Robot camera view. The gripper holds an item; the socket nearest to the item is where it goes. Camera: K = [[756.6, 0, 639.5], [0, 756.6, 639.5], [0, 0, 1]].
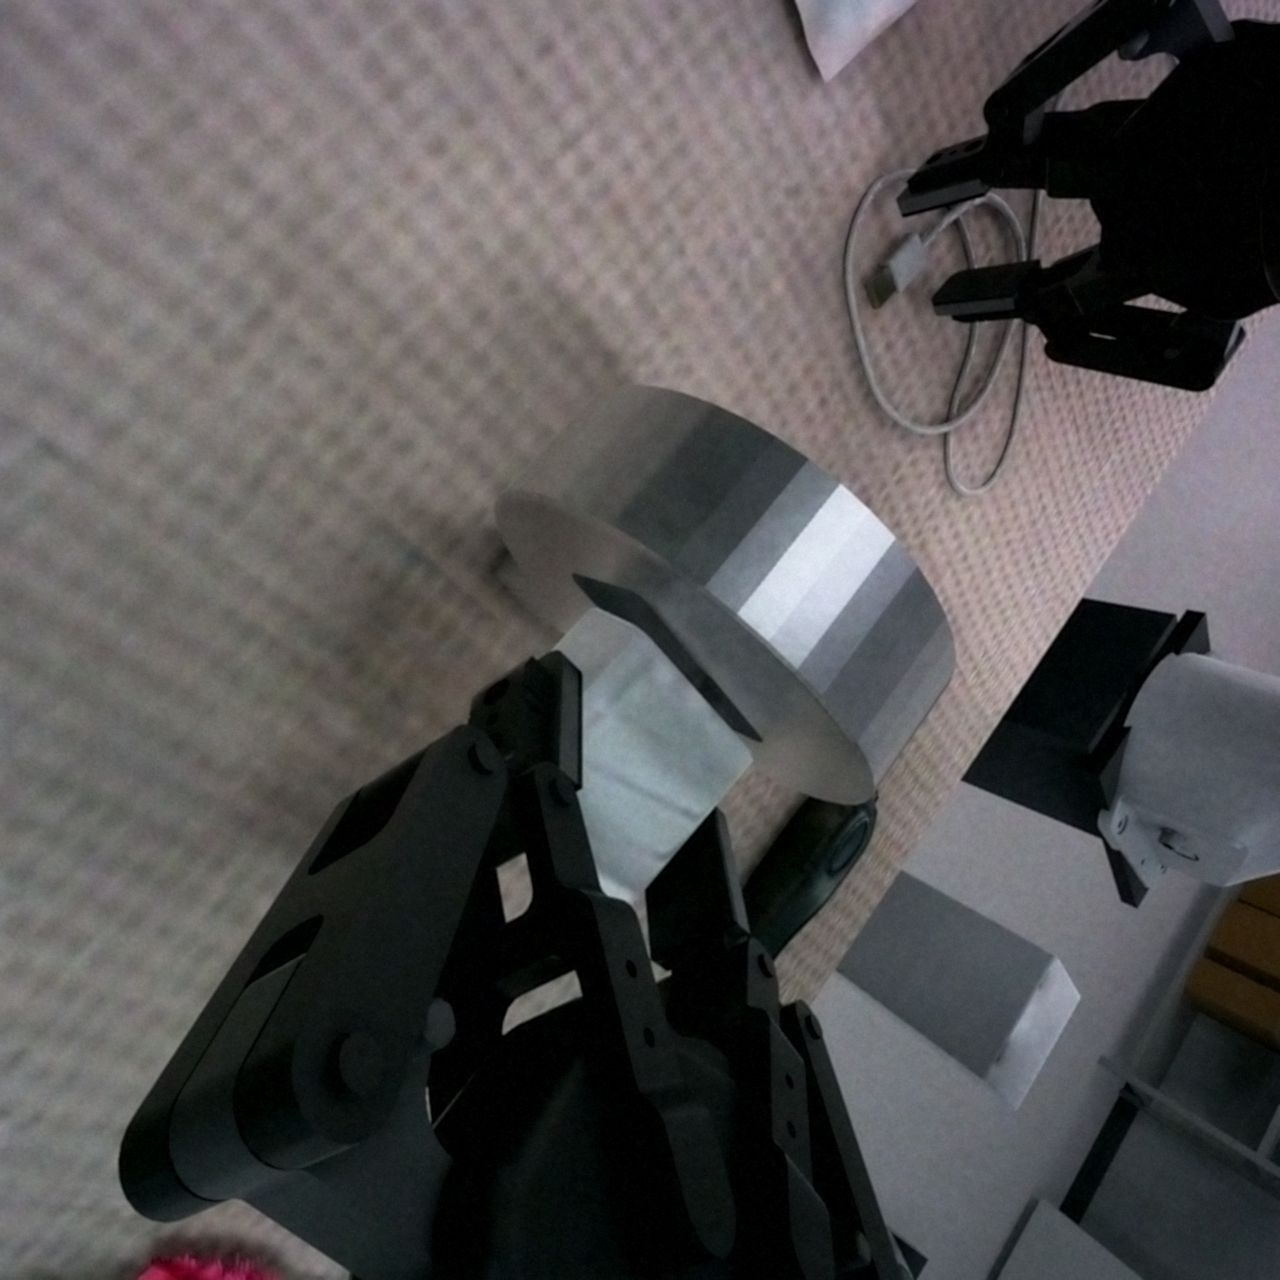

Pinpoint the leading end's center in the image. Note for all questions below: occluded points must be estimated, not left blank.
(676, 682)
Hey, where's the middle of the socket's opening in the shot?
(668, 660)
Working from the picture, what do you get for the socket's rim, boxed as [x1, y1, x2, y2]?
[563, 569, 770, 748]
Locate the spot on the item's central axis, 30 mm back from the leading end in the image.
(593, 775)
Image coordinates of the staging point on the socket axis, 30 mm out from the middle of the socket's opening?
(590, 757)
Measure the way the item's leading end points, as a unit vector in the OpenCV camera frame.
[0.66, -0.73, 0.17]
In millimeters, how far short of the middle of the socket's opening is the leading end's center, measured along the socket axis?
2.5 mm
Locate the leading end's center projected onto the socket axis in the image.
(662, 668)
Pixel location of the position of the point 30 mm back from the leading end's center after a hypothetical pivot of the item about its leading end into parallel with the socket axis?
(598, 779)
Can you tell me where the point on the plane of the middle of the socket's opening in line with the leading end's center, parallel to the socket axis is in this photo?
(682, 674)
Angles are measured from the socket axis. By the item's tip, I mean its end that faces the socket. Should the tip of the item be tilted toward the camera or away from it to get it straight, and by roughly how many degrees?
Away from the camera, 3°
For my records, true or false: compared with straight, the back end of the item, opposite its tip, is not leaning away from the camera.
False
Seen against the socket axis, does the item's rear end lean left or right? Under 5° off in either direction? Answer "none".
none
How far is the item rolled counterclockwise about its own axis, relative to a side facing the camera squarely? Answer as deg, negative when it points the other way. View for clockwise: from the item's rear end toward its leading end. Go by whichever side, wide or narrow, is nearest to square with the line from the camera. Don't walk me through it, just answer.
-35
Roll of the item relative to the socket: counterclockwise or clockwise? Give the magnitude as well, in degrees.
Counterclockwise, 4°
